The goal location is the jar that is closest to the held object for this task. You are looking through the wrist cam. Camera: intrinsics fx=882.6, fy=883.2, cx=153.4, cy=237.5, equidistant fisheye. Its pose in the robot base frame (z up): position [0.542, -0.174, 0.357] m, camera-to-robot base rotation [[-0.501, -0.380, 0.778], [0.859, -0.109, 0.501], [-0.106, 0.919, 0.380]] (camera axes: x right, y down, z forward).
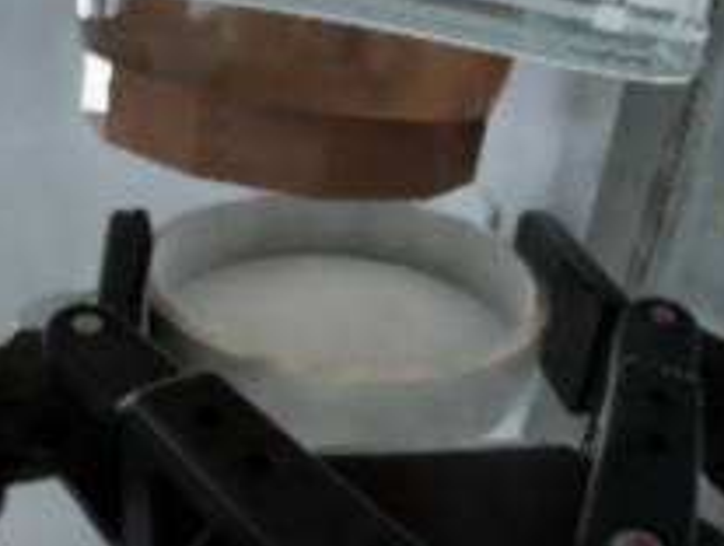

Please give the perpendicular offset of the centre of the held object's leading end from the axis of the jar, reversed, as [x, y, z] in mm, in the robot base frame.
[10.5, -11.0, 0.0]
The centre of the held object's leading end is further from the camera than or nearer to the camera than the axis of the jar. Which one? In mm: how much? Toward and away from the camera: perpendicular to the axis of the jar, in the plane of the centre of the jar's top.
Unclear from this view: probably between 4.0 mm nearer and 7.0 mm further. I'd look again from closer, or from another side.
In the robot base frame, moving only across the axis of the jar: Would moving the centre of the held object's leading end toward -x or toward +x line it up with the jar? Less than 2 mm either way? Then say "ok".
+x
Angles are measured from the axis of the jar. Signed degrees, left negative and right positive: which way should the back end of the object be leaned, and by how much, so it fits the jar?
-5.7°
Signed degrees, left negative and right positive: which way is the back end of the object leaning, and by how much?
+5.7°
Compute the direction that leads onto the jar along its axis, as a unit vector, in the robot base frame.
[0.00, 0.00, -1.00]
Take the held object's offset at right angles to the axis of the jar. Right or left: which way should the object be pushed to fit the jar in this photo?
It should be pushed to the left.
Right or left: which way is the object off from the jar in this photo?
It's off to the right.
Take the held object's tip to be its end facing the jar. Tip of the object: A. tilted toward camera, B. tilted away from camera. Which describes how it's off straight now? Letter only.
A
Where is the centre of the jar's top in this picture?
(279, 131)
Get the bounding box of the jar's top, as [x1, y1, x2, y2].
[84, 83, 472, 201]
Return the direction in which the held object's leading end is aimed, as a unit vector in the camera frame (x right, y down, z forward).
[0.00, -0.91, -0.41]
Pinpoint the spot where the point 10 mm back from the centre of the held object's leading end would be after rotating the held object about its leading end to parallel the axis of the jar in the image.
(334, 314)
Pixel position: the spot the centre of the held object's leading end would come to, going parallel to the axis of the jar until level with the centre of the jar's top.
(368, 147)
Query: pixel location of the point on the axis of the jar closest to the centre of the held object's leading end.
(260, 248)
